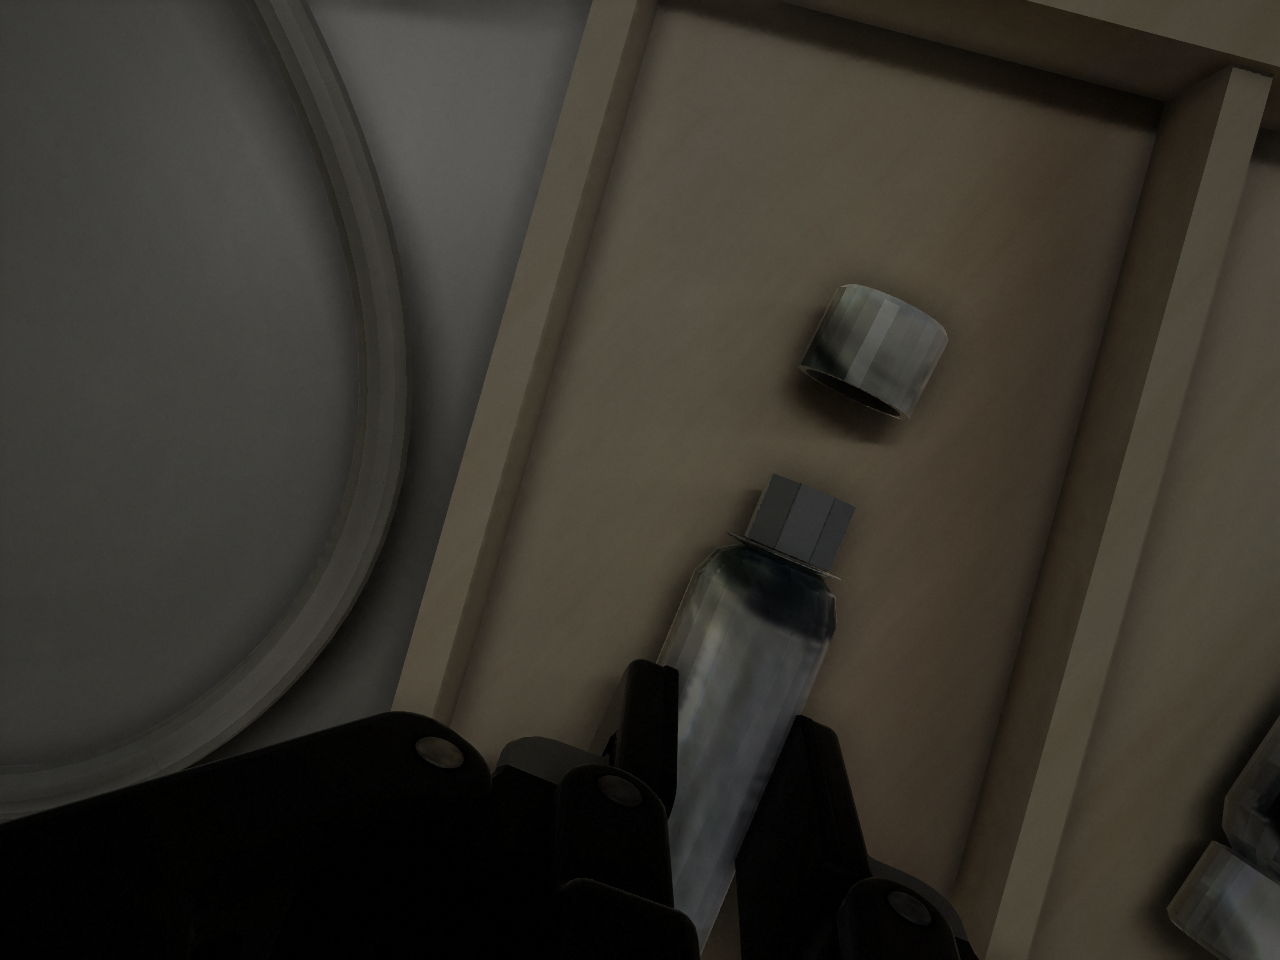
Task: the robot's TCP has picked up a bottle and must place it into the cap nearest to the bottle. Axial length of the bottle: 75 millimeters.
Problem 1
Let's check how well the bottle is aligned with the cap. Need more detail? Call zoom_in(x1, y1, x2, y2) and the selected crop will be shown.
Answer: zoom_in(430, 210, 1020, 800)
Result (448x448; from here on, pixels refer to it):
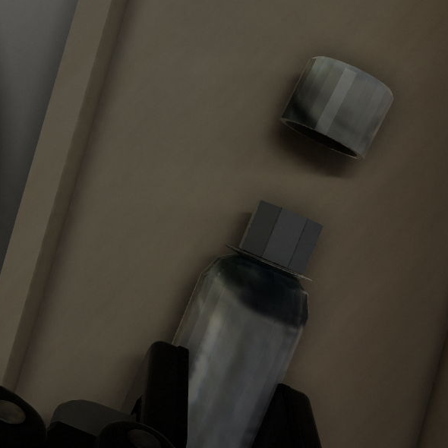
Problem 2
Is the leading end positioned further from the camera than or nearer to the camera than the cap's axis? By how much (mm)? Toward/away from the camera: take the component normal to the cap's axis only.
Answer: 2 mm nearer
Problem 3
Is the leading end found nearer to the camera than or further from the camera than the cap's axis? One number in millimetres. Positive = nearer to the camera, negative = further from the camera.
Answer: 2
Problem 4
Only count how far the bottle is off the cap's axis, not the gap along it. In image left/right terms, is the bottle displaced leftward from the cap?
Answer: No
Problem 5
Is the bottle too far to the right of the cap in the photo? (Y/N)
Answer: Y
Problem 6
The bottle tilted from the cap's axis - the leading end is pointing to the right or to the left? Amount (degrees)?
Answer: 4 degrees left
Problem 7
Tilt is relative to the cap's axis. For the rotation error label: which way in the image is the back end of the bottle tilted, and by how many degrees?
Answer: Right, 4°
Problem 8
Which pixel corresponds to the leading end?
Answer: (290, 212)
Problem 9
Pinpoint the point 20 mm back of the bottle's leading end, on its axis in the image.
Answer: (249, 311)
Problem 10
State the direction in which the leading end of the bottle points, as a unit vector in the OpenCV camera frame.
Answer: [0.38, -0.92, -0.01]
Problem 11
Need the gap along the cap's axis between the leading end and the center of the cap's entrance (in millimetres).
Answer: 15
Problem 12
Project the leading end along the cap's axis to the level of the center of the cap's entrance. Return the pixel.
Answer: (326, 140)
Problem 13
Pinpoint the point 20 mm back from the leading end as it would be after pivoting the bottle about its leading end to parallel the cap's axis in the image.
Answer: (242, 307)
